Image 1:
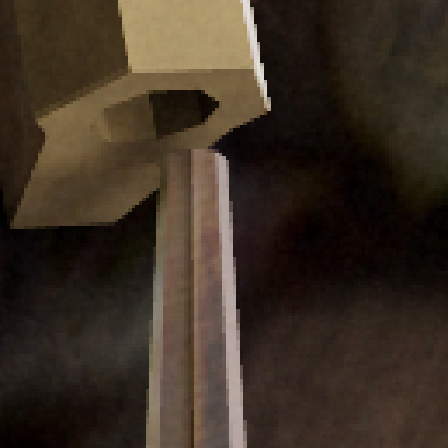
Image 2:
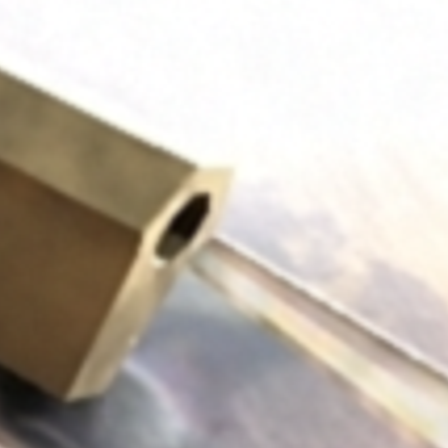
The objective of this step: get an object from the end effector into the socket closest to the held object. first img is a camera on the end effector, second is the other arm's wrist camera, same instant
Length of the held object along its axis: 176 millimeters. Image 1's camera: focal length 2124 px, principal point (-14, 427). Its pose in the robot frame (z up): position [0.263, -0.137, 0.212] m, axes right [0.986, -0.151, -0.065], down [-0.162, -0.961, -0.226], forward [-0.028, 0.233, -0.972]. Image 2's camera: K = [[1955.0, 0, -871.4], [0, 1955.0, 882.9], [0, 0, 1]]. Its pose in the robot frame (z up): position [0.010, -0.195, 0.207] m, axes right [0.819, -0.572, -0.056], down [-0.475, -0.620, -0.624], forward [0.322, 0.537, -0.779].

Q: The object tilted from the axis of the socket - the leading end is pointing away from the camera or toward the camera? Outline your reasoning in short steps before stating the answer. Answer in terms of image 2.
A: If it were straight, the object would be seen about 69° from end-on
It's seen about 62° from end-on
Its back end leans 69 - 62 = 7° toward the camera, so its leading end points away from the camera
Final answer: away
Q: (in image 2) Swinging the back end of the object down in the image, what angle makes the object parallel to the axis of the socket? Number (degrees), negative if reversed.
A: -6
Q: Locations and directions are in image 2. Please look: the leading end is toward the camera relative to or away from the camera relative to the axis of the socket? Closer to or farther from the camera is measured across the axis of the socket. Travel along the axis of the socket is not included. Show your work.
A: Image 2: leading end at (206, 252), socket at (181, 229)
Image 1: leading end at (193, 160), socket at (154, 116)
Let g be the gap along the axis, d the offset away from image 2's camera, and s the offset downward in image 2
s ≈ 1.3 mm
In image 2 it looks 4.8 mm out along the axis: 0.93 g + 0.37 d = 4.8
In image 1 it looks 2.7 mm across the axis (right is positive): 0.79 d - 0.61 s = 2.7
Solving: g = 3.4 mm, d = 4.4 mm
Final answer: away
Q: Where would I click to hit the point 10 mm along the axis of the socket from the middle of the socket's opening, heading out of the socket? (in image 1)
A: (173, 221)
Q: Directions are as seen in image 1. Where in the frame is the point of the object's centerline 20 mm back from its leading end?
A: (194, 376)
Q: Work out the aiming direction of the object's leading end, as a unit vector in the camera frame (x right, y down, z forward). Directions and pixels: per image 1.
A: [0.02, -0.98, 0.21]
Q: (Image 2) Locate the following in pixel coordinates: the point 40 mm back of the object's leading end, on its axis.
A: (423, 402)
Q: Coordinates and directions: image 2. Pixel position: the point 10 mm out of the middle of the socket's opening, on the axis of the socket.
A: (241, 259)
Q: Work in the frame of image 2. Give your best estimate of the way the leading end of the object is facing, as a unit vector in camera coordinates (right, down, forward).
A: [-0.43, -0.70, 0.58]
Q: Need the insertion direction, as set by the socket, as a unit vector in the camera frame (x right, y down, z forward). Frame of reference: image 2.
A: [-0.57, -0.62, 0.54]
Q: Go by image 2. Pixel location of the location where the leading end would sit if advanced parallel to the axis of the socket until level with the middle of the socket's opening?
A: (186, 242)
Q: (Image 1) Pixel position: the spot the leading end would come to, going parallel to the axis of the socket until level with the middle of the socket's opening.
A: (186, 124)
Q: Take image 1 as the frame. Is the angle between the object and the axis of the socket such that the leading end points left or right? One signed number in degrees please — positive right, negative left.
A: 10
